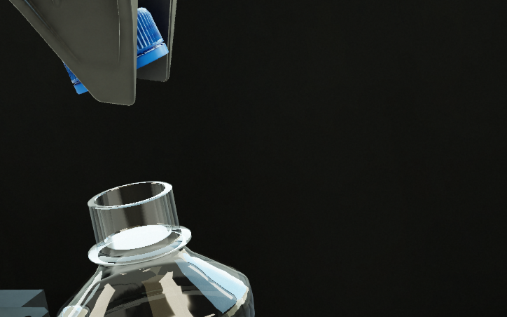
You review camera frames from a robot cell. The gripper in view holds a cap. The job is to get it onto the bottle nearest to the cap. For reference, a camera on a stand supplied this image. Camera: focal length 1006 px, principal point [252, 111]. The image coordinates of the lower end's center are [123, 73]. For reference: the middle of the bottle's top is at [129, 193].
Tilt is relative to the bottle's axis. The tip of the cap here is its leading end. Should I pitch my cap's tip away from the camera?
Yes.
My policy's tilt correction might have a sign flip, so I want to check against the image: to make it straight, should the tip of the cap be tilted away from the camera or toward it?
The tip should be tilted away from the camera.
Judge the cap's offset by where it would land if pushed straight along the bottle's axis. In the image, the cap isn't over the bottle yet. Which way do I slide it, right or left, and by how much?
Left, 5.5 mm
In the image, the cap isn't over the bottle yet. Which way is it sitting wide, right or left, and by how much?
Right, 5.5 mm
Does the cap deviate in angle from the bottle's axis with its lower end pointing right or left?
Right
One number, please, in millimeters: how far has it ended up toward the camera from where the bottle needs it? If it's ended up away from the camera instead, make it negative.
-16.2 mm
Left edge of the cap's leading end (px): [77, 94]
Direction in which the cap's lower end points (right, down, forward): [0.41, 0.90, 0.13]
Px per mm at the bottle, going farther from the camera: 0.8
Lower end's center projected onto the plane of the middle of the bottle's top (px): [144, 177]
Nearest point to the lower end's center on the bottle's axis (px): [107, 84]
